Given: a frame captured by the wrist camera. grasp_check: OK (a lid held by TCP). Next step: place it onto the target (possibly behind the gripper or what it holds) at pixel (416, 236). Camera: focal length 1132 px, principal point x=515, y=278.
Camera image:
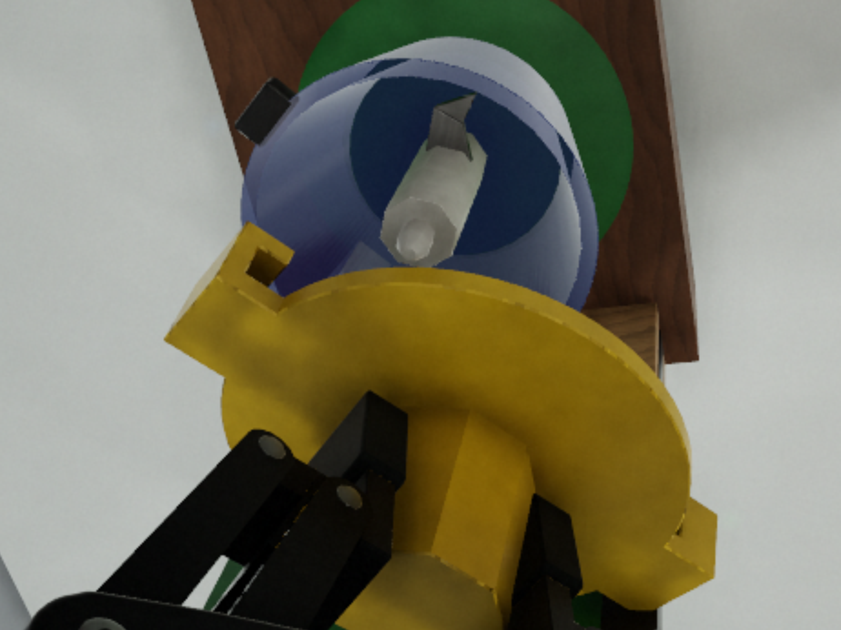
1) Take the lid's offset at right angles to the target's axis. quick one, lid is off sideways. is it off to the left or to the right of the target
to the right
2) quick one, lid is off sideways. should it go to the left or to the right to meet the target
to the left
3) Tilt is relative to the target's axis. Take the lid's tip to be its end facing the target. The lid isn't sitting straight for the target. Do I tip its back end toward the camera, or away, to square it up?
Toward
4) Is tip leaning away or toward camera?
toward
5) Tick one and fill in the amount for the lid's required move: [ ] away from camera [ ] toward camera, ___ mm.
Toward camera, 1.2 mm
